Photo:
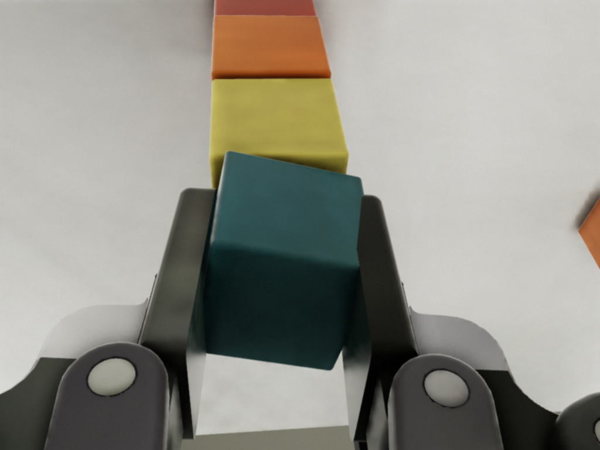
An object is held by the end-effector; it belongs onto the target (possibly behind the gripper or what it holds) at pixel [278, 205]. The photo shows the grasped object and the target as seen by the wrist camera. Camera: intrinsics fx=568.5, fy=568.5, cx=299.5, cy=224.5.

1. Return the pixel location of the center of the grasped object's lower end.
(279, 215)

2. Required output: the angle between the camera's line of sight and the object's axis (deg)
38

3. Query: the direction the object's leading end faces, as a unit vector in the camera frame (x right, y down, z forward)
[-0.02, -0.63, 0.77]

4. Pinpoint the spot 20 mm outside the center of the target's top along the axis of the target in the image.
(285, 286)

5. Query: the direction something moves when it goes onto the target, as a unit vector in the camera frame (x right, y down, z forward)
[-0.09, -0.73, 0.68]

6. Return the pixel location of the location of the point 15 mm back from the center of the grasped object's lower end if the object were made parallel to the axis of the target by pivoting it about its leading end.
(285, 277)

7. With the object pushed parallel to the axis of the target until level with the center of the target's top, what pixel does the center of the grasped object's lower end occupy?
(279, 206)

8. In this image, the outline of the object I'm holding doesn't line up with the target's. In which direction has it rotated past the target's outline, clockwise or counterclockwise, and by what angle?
Clockwise, 12°.

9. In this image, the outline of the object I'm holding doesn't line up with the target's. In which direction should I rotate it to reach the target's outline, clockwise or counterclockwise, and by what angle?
Counterclockwise, 12°.

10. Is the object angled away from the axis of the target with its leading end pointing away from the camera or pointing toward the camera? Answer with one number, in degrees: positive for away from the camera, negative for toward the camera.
+8

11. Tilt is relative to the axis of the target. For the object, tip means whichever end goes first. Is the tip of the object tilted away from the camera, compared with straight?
Yes

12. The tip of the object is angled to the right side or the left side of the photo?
It is angled to the right side.

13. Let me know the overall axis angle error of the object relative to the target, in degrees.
9
